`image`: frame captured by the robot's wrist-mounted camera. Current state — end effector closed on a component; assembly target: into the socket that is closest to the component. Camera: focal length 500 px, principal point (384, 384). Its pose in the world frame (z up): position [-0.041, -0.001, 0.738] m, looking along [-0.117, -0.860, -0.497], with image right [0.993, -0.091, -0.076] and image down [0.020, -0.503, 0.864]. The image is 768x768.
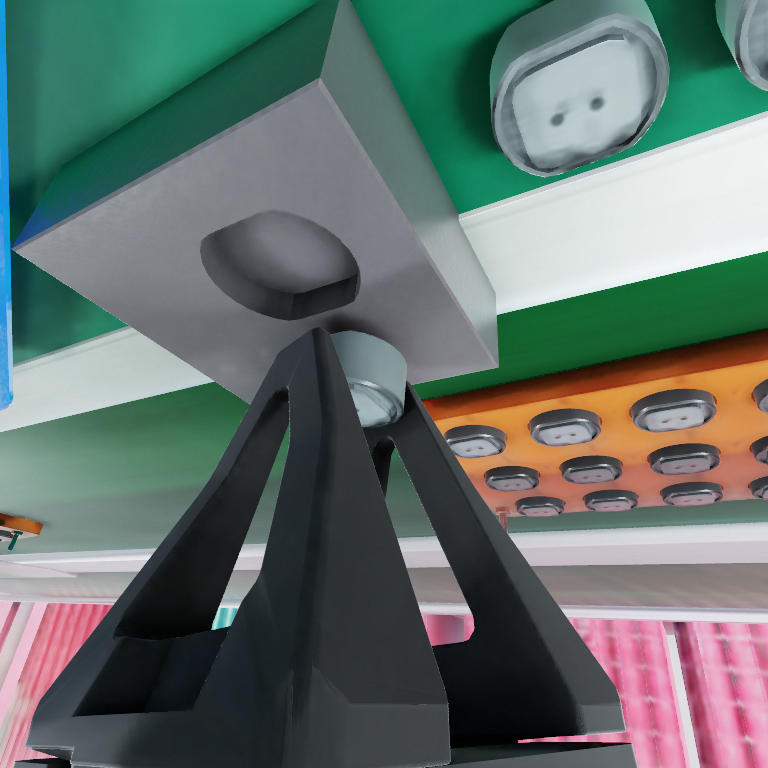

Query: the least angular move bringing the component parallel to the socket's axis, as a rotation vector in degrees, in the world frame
[-1, 1, 0]

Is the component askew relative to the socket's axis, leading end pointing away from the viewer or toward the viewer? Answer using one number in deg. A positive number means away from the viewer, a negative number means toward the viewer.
-1

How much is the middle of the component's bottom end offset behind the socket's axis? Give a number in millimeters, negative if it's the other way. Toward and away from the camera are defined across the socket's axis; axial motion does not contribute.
+19.5

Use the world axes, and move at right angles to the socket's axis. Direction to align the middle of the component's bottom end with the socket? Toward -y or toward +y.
+y

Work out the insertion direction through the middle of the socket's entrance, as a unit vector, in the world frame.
[0.00, 0.00, -1.00]

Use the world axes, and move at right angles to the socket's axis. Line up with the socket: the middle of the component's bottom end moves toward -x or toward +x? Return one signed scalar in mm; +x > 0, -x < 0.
-11.2
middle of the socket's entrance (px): (282, 272)
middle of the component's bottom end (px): (349, 360)
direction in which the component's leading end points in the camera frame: [0.09, -0.87, 0.48]
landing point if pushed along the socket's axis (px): (352, 340)
